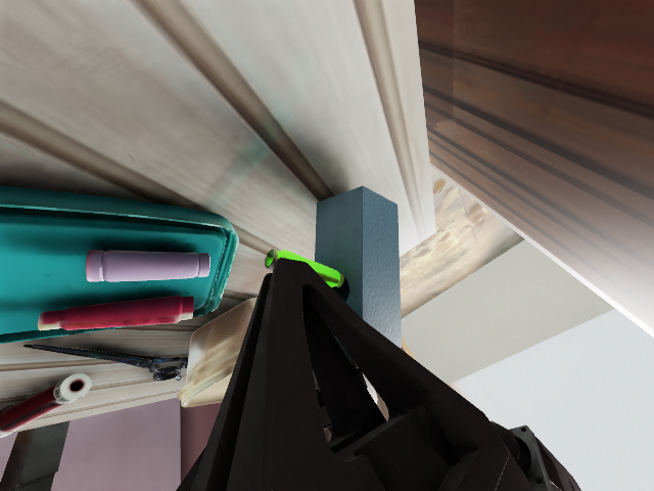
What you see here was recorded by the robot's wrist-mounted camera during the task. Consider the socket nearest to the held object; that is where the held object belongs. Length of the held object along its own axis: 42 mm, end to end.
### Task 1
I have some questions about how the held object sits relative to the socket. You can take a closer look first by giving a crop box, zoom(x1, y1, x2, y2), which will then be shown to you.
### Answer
zoom(280, 230, 390, 340)
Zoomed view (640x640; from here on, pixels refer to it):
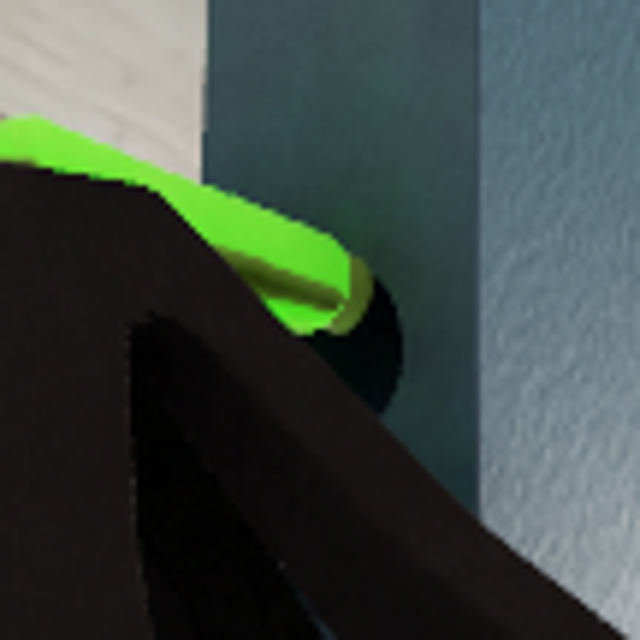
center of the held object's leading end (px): (344, 294)
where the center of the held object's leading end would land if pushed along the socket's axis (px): (351, 294)
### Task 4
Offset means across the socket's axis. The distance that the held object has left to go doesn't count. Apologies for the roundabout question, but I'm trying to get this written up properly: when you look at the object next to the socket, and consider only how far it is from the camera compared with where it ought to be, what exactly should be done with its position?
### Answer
Move it farther from the camera
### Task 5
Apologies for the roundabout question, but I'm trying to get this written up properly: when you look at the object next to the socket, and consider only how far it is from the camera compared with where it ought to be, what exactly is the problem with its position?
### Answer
It's too close to the camera
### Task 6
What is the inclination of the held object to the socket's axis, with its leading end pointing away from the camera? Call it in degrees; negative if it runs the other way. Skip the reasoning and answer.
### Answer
-2
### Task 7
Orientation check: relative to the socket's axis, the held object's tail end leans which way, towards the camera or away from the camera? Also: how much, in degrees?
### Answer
2 degrees away
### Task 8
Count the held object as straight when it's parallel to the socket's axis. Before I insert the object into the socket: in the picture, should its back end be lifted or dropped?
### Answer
Dropped
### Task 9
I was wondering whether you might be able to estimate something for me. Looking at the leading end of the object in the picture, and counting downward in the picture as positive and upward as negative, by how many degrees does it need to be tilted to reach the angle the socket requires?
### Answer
-12°
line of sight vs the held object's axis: 46 degrees
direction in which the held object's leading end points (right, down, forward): [0.73, 0.33, 0.60]
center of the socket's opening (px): (342, 346)
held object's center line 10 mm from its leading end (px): (266, 268)
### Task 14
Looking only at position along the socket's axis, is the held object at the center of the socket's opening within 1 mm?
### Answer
yes
